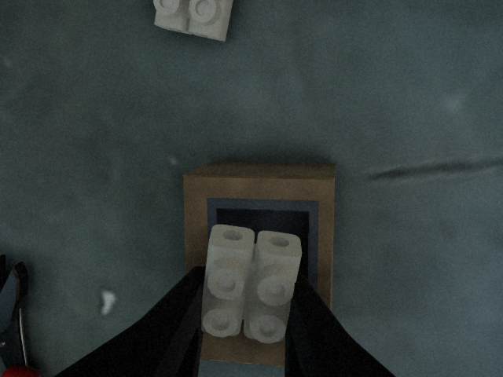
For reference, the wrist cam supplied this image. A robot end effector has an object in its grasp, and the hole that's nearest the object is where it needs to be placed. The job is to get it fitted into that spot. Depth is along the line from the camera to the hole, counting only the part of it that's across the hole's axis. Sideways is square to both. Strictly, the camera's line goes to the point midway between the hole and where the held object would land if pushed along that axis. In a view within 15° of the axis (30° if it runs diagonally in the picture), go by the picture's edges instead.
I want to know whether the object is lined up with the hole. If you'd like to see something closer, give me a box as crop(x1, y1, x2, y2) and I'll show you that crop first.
crop(160, 157, 380, 377)
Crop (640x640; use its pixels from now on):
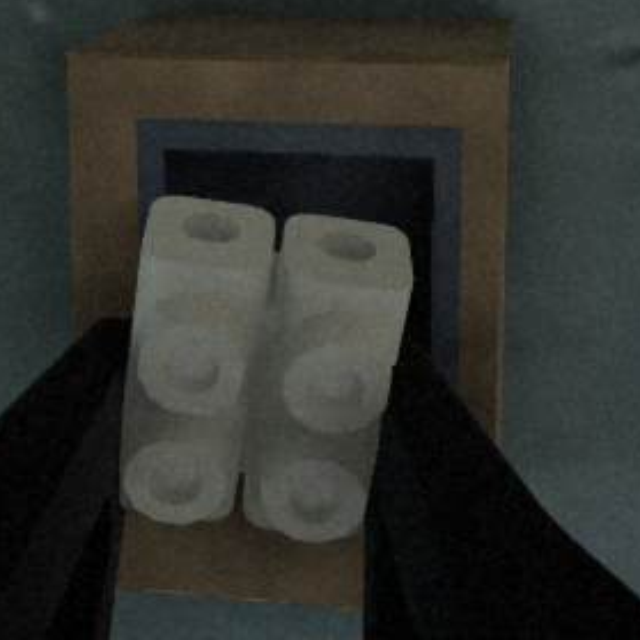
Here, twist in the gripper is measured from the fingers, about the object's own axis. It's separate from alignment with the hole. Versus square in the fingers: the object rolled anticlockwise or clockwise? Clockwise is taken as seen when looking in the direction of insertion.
clockwise
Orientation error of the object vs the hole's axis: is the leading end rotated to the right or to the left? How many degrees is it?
left, 12.9 degrees
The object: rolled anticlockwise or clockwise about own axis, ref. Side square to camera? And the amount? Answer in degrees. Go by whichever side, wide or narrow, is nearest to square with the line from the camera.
clockwise, 4.5 degrees
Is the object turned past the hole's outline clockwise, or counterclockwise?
clockwise
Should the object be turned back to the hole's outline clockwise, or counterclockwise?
counterclockwise
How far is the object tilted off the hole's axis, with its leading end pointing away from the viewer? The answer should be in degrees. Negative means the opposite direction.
-7.9
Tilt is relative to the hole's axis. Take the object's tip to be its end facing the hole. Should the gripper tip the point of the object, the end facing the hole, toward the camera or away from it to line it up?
Away from it
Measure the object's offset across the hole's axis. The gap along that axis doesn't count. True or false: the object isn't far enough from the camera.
False
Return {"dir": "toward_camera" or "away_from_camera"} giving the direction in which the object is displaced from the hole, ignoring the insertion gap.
{"dir": "away_from_camera"}
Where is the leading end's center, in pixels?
(261,331)
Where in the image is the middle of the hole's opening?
(296,298)
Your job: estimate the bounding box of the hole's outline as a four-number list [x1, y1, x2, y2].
[163, 148, 433, 447]
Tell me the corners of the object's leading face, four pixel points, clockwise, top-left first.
(156,192), (404,226), (357,459), (128,428)
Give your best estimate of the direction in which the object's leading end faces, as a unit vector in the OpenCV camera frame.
[0.03, -0.39, 0.92]
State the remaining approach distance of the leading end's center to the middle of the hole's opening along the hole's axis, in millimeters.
8.8 mm
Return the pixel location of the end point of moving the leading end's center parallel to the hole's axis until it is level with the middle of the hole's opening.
(279,298)
